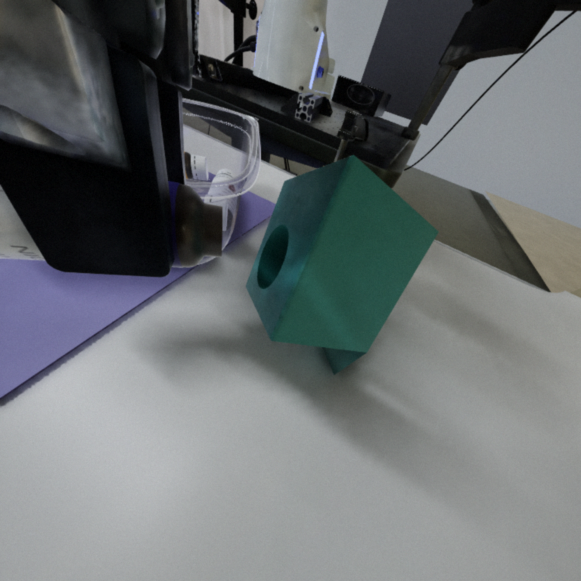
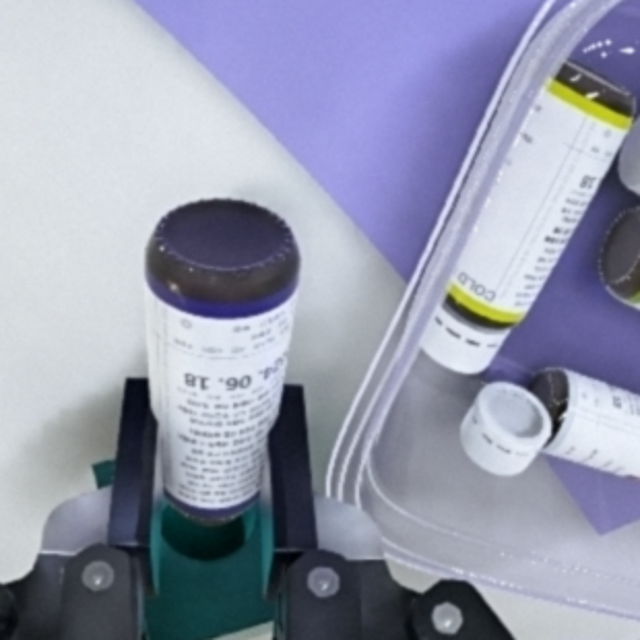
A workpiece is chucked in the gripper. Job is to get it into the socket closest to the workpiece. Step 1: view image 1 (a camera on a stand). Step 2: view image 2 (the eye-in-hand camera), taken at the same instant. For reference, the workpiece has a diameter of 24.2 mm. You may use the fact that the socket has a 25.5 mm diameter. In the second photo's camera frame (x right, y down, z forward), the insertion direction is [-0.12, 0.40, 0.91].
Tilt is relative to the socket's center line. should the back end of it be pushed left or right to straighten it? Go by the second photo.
right

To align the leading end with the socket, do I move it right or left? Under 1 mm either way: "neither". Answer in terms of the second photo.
neither

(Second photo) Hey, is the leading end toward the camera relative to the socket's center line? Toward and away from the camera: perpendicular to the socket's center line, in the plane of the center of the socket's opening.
Yes

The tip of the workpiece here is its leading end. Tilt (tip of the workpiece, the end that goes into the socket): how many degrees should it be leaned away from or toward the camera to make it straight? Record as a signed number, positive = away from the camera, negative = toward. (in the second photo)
15°

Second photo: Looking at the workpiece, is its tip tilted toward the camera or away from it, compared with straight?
toward
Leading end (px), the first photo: (221,232)
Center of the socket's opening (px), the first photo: (270,256)
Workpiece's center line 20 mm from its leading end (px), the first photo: (147,223)
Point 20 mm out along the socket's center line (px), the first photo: (217,236)
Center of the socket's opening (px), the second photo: (205,511)
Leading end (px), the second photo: (210,495)
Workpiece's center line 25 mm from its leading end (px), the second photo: (213,425)
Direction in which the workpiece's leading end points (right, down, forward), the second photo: [-0.07, 0.63, 0.77]
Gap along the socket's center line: 19.1 mm
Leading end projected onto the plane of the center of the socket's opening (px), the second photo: (205,519)
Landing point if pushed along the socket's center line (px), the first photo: (273,252)
